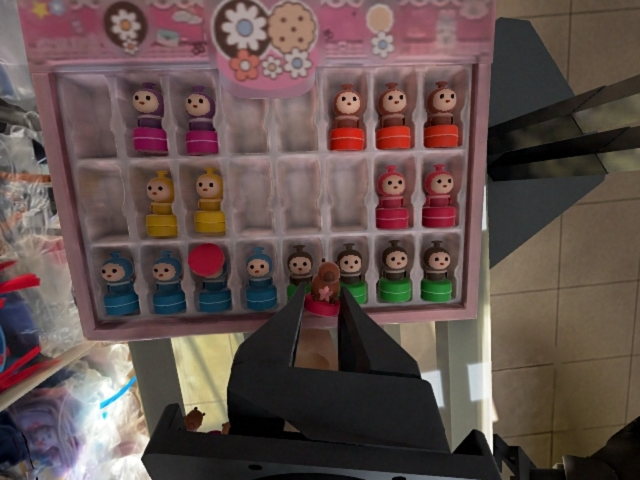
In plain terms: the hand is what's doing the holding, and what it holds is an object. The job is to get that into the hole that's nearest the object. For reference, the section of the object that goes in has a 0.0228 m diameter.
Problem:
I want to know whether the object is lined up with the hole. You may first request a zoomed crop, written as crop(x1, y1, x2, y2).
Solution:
crop(230, 250, 400, 420)
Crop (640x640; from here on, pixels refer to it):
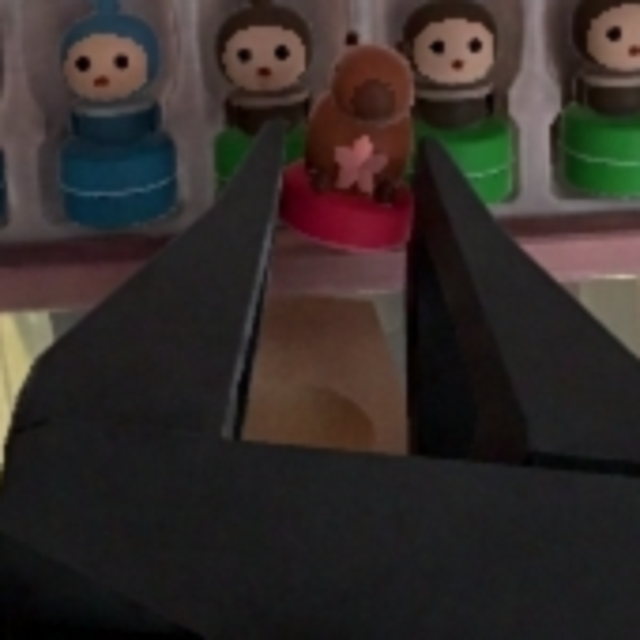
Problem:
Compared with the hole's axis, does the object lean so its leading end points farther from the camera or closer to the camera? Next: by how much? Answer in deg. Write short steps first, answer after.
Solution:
If it were straight, the object would be seen about 68° from end-on
It's seen about 67° from end-on
Its back end leans 68 - 67 = 1° closer to the camera, so its leading end points farther from the camera
=> 1 deg farther
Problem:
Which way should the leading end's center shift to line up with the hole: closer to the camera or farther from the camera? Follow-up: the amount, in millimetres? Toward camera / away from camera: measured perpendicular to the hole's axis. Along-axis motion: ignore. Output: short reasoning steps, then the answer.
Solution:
Leading end at [341, 219], hole at [296, 425]
Gap along the axis ≈ 35.8 mm
Pushed straight in, it lands at [315, 420]
Its miss has a component of 7.7 px farther from the camera
Scale that way ≈ 3.43 px/mm
Offset = 7.7 / 3.43 = 2.2 mm
=> 2.2 mm closer
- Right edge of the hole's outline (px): [375, 436]
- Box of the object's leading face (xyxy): [273, 190, 409, 252]
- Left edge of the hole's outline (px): [217, 414]
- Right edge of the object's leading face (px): [410, 233]
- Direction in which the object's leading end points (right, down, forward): [-0.19, 0.97, 0.17]
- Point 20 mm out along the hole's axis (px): [310, 313]
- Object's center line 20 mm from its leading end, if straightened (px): [357, 102]
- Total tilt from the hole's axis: 4 deg
